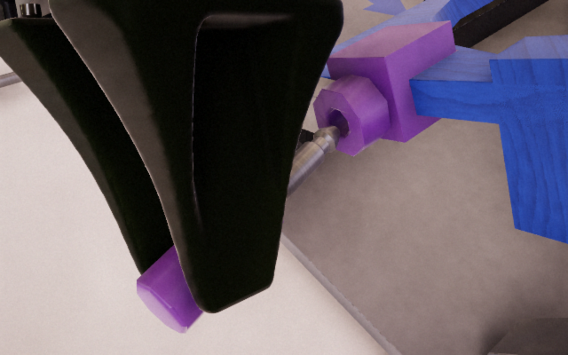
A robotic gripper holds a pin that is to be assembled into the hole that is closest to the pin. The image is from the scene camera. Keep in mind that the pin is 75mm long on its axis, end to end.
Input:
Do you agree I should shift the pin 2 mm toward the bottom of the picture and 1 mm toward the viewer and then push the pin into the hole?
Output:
Not yet. That move goes the wrong way. Swing the pin's rear end 10° toward the top of the picture and 9° away from the viewer, pivoting on its leading end. Shift the pin 2 mm toward the top of the picture and 1 mm toward the viewer. Then slide it straight in.
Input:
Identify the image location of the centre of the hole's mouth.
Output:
(337, 122)
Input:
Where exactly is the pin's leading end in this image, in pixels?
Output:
(335, 130)
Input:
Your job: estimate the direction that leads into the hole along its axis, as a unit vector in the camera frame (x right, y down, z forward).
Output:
[0.76, -0.50, 0.41]
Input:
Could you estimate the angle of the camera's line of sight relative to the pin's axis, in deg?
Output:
50
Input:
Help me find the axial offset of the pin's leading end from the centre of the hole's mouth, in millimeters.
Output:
2
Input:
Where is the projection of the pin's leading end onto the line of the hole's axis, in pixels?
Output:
(332, 125)
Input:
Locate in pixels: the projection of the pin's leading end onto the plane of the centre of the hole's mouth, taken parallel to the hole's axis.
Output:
(339, 127)
